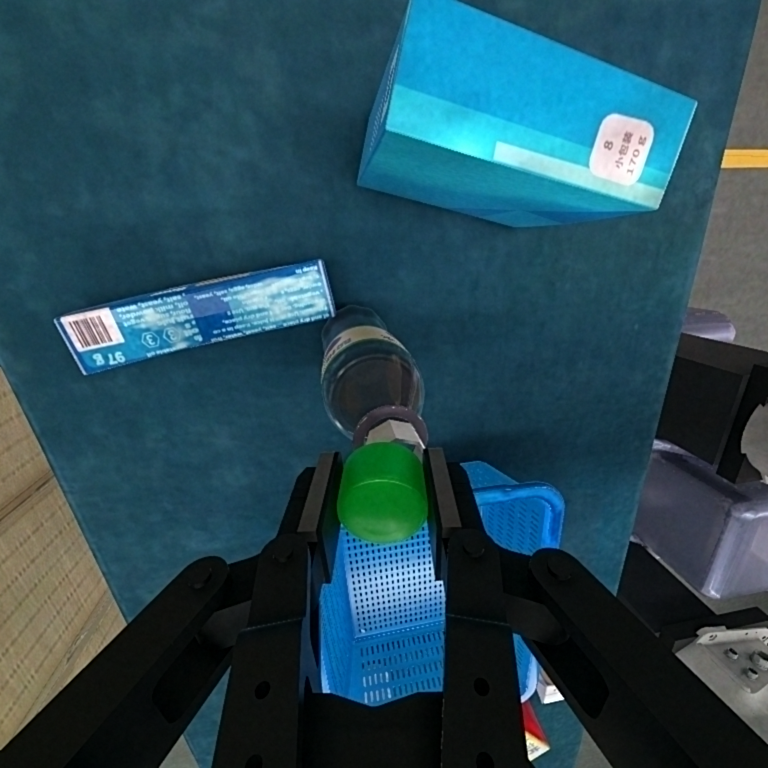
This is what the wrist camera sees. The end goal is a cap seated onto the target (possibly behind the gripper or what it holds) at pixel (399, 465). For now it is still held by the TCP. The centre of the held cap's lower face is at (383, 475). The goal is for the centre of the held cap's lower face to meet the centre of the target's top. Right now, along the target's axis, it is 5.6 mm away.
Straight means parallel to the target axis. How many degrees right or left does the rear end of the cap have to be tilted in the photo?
11° right.
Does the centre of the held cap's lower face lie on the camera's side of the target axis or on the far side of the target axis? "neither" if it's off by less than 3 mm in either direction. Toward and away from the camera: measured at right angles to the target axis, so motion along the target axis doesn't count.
neither
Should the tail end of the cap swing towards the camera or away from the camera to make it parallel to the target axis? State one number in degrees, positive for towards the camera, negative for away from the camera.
+2
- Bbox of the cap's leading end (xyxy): [343, 441, 423, 506]
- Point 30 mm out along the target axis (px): (418, 519)
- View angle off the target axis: 36°
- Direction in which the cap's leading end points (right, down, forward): [0.02, -0.43, 0.90]
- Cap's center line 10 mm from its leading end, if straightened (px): (387, 492)
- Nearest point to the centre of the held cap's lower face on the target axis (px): (402, 474)
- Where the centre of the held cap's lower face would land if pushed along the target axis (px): (381, 467)
